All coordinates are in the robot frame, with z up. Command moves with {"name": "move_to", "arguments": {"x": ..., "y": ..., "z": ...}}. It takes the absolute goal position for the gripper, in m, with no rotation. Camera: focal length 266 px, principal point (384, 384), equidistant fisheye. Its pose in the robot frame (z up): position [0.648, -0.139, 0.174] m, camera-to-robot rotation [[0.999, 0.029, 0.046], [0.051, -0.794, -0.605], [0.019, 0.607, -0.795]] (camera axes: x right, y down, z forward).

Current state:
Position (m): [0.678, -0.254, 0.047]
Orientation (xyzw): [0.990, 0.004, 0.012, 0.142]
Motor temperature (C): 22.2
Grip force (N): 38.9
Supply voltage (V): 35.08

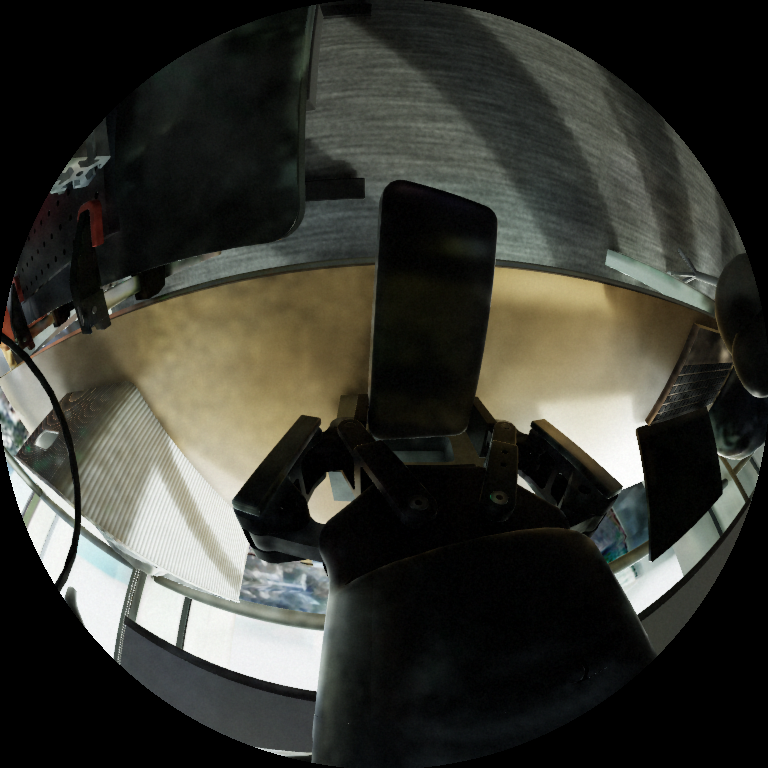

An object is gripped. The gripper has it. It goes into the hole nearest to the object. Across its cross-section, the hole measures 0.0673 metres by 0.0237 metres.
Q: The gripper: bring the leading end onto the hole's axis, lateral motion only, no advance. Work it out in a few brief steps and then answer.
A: Now at [0.678, -0.254, 0.047]
Move by [-0.004, 0.000, -0.001]
x: 0.678 - 0.004 = 0.674
y: -0.254 + 0.000 = -0.254
z: 0.047 - 0.001 = 0.046
Final answer: {"name": "move_to", "arguments": {"x": 0.674, "y": -0.254, "z": 0.046}}
